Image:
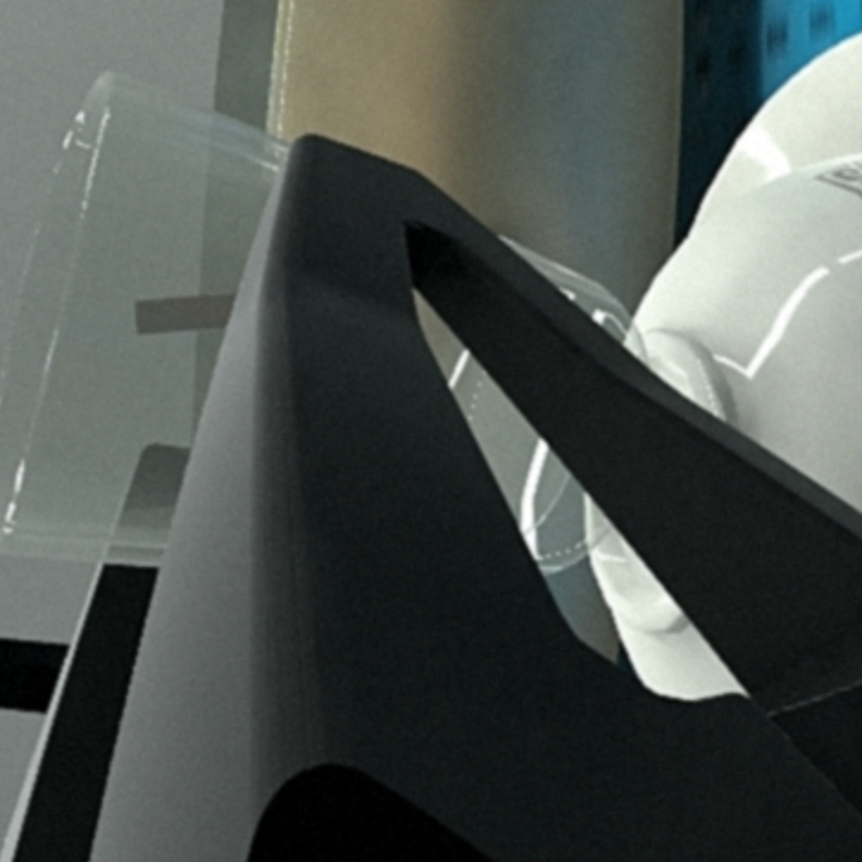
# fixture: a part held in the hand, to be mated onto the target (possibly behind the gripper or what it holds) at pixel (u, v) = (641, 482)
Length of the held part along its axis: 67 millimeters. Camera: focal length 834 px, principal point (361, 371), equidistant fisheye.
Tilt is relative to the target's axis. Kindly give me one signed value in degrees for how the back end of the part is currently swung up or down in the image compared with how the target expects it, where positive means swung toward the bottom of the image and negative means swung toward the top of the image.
-7°

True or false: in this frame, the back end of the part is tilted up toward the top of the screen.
True

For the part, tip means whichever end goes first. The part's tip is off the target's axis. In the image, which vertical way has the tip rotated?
Down

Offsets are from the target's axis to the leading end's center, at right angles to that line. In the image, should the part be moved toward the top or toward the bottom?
Bottom

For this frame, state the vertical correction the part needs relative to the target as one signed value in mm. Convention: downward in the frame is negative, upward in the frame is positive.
-7.3 mm

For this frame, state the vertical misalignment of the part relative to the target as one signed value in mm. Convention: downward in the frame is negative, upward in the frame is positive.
+7.3 mm

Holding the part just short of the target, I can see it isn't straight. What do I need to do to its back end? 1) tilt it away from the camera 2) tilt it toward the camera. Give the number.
1

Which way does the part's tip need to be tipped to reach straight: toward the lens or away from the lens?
Toward the lens, by 21°.

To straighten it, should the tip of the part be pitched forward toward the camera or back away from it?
The tip should be pitched forward toward the camera.

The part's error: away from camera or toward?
Toward the camera.

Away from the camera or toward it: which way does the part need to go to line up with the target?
away
